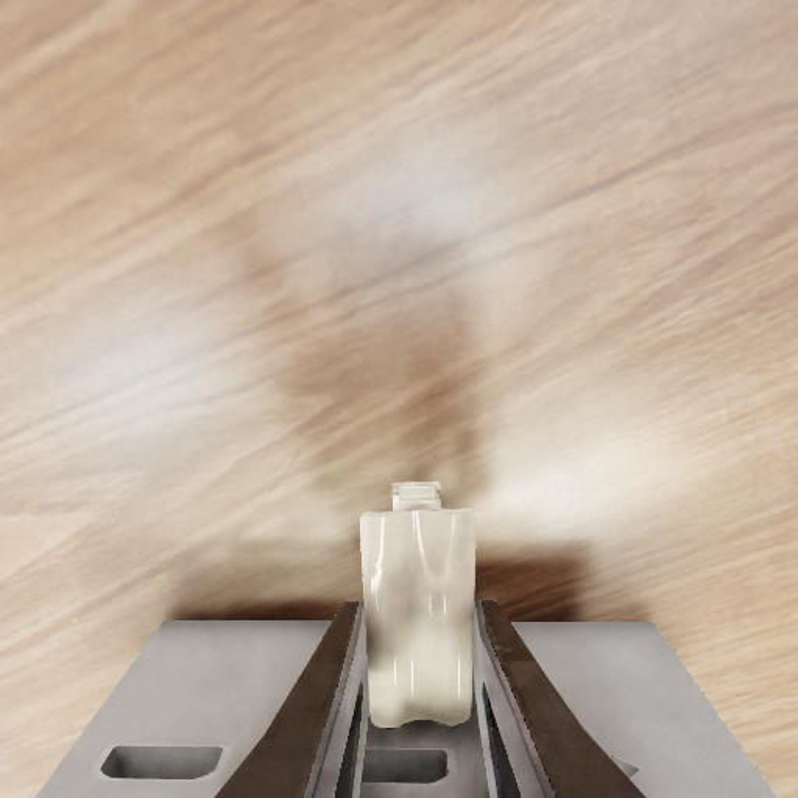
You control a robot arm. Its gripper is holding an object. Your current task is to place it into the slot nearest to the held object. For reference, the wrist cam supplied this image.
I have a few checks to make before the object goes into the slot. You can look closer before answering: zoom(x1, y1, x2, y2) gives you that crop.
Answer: zoom(120, 318, 600, 798)
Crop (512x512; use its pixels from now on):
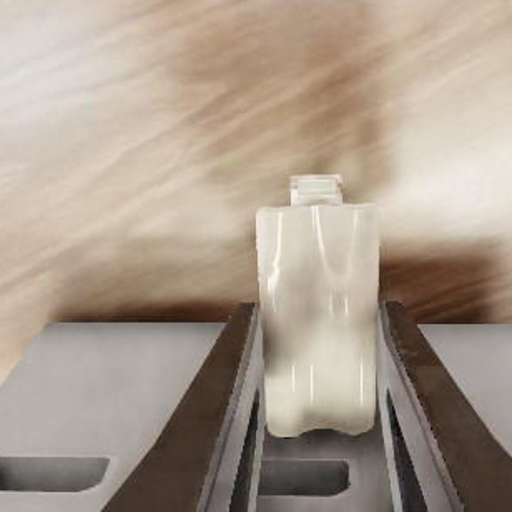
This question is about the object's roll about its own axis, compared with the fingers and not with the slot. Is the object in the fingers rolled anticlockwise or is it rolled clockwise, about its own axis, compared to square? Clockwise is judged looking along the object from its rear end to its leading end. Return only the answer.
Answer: anticlockwise
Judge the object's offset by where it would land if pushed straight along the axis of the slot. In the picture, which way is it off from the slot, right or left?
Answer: right
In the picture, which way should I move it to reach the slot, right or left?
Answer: left
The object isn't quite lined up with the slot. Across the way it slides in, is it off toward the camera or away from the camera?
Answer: away
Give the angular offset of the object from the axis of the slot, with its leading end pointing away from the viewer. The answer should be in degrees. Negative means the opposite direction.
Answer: -1
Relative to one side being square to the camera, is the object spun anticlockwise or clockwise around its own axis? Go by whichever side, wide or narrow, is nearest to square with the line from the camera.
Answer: anticlockwise
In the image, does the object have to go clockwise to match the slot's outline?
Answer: Yes.
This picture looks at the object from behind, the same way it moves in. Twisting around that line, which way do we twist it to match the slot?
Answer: Clockwise.
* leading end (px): [320, 433]
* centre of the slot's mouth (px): [286, 477]
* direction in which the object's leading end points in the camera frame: [0.02, 0.97, 0.26]
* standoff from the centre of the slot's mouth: 3 mm
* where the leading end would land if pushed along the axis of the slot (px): [321, 444]
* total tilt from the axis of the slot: 1°
